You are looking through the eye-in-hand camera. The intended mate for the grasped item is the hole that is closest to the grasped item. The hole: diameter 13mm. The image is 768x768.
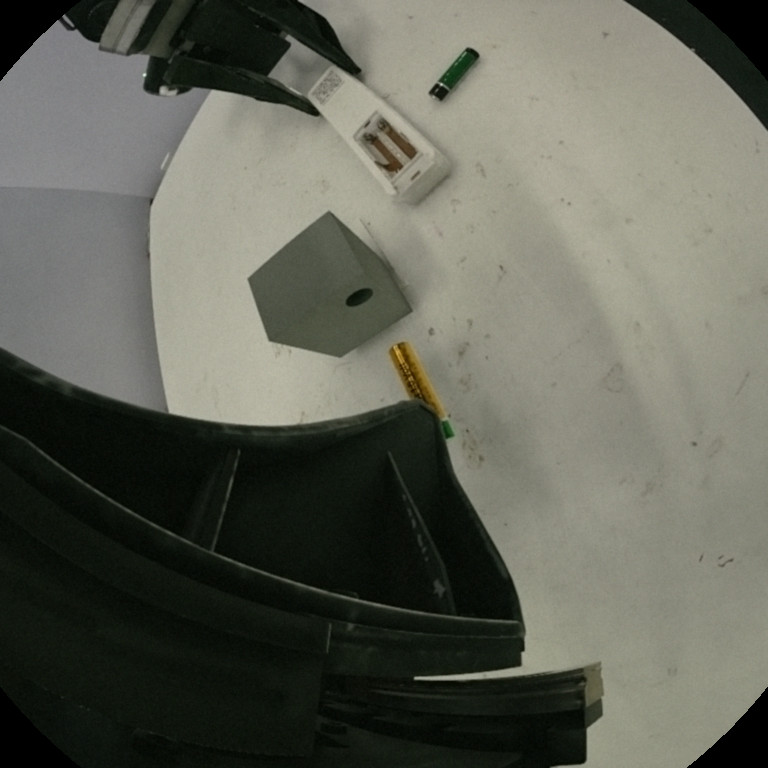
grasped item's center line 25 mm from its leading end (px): [424, 401]
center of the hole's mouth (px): [359, 297]
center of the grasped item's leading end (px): [398, 348]
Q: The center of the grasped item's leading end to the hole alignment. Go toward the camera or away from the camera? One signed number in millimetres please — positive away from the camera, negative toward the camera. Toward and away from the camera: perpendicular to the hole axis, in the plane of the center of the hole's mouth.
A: -3.3
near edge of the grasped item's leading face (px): [396, 343]
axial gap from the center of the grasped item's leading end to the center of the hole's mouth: 27.6 mm
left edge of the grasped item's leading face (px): [387, 354]
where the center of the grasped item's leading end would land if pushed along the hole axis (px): [370, 295]
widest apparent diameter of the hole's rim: 30 px
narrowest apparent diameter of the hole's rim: 14 px
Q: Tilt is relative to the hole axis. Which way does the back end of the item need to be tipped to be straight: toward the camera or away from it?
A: The back end needs to be tipped away from the camera.
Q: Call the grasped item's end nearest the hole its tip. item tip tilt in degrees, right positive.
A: 2
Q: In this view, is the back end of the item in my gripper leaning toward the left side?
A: Yes
